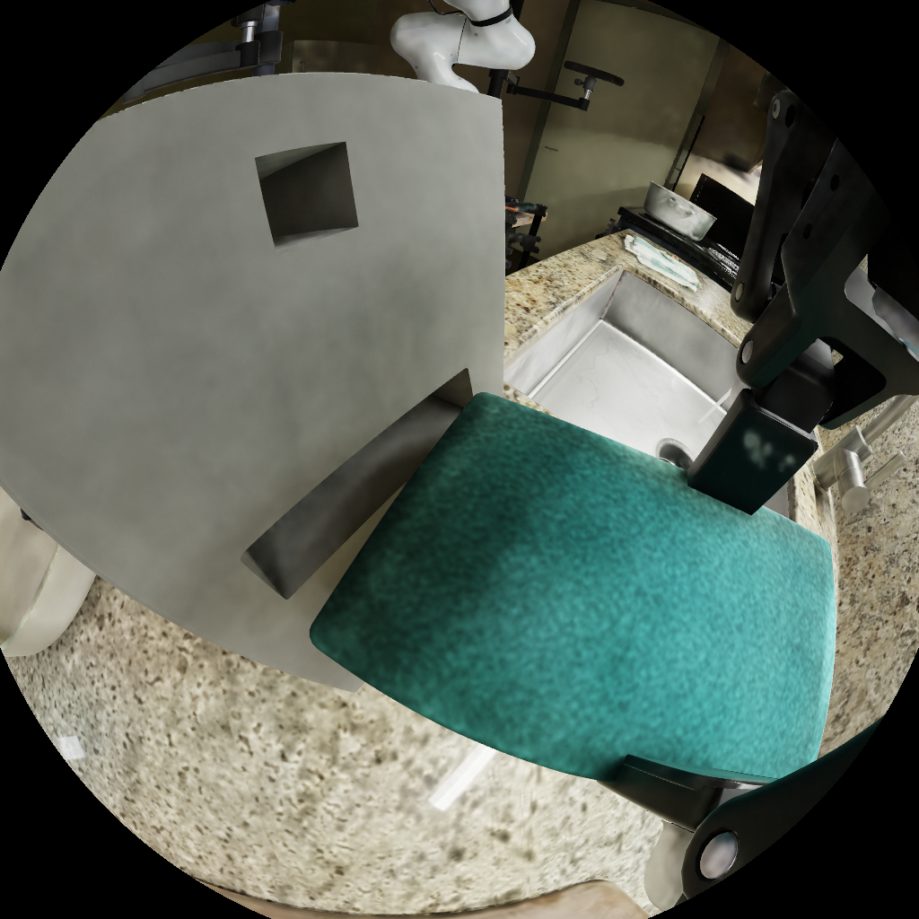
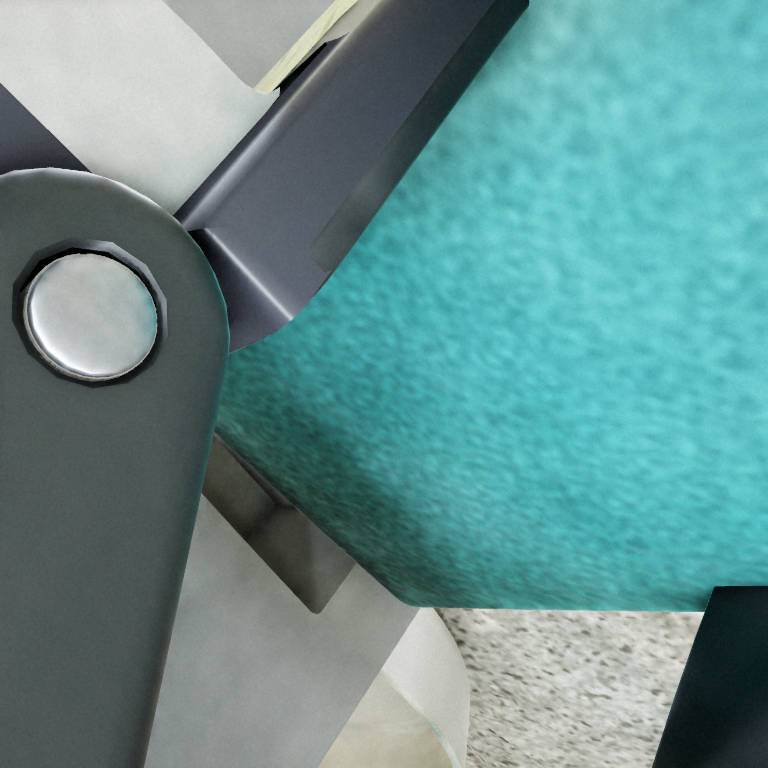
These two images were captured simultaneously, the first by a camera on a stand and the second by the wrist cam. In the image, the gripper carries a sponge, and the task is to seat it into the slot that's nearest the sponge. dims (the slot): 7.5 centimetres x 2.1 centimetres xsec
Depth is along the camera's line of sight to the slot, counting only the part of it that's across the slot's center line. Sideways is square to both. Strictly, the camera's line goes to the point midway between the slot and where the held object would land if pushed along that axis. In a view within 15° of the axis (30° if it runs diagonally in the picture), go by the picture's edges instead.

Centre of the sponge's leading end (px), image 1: (408, 505)
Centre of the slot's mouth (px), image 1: (383, 468)
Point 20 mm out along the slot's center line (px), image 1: (451, 509)
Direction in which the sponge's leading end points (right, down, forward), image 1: [-0.89, -0.37, 0.26]
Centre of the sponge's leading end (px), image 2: (280, 422)
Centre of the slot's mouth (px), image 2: (222, 427)
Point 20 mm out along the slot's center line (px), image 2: (292, 432)
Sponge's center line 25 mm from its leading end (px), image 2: (374, 391)
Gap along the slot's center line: 9.4 mm
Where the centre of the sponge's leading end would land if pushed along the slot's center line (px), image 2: (248, 420)
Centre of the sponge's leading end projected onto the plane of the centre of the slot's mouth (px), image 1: (379, 486)

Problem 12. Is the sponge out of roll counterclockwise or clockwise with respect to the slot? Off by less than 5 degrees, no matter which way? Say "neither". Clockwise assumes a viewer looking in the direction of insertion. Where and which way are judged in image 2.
neither

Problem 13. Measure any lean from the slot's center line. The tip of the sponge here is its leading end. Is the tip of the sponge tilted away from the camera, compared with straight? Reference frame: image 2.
Yes

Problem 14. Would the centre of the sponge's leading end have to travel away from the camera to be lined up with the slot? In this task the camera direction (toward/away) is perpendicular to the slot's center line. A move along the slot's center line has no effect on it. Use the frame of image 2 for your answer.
No
